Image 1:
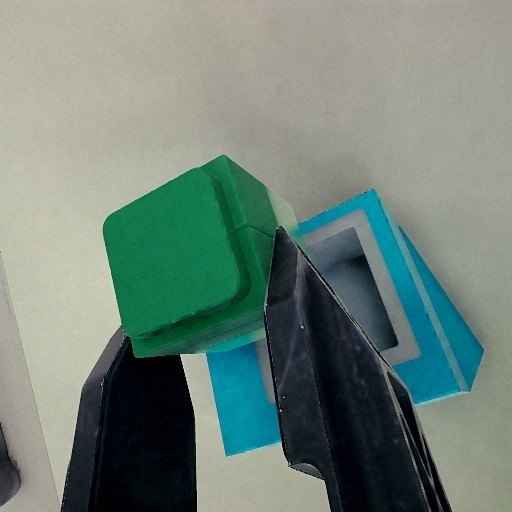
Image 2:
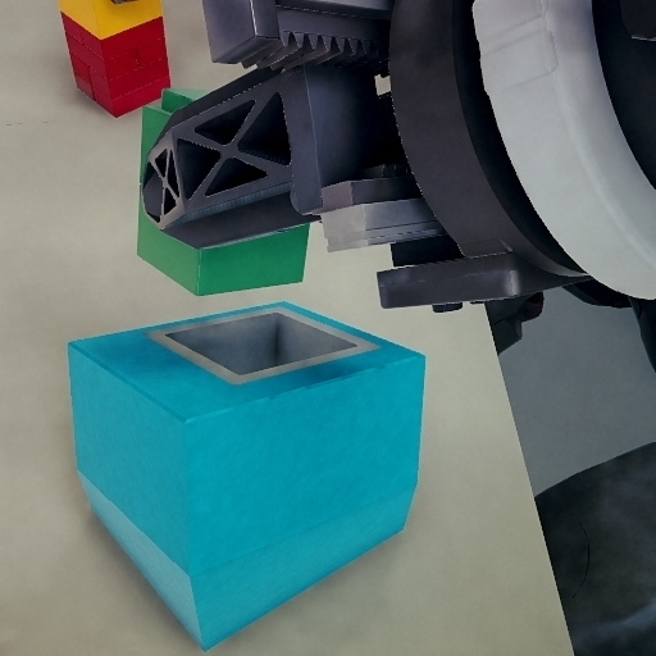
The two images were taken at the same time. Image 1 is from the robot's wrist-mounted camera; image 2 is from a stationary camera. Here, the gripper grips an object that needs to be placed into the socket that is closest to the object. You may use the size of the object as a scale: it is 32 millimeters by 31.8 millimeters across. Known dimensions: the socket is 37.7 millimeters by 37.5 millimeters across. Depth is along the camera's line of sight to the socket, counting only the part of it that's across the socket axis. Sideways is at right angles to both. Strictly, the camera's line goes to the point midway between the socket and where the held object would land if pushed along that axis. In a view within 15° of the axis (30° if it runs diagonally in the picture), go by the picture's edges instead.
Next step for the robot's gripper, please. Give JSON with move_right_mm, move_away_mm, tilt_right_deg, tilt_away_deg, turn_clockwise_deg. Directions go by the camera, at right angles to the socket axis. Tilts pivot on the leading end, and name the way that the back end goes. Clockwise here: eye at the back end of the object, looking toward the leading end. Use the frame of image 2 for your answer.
{"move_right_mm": 10.7, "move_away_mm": -2.0, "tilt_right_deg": -6, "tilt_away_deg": 5, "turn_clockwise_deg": 0}

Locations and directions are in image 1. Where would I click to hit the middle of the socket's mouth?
[316, 305]

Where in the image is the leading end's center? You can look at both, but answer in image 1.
[258, 278]

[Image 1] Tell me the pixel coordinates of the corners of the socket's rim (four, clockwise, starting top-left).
[249, 273], [353, 225], [400, 345], [277, 385]

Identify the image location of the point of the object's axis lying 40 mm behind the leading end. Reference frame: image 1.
[173, 255]

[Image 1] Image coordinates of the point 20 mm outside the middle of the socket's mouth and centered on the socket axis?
[288, 292]

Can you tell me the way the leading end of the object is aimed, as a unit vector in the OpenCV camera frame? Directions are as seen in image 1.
[0.41, 0.16, 0.90]

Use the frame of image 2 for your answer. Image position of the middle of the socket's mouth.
[260, 340]

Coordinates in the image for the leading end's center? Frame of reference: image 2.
[219, 268]

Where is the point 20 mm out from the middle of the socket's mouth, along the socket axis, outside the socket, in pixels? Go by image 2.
[260, 267]

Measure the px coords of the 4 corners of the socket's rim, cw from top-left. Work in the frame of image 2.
[163, 334], [276, 312], [359, 345], [239, 375]

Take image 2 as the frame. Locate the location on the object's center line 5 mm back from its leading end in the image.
[220, 250]

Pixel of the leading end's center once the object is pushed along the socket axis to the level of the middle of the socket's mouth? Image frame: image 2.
[220, 338]

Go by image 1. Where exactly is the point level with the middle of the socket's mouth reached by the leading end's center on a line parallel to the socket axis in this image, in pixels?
[286, 292]
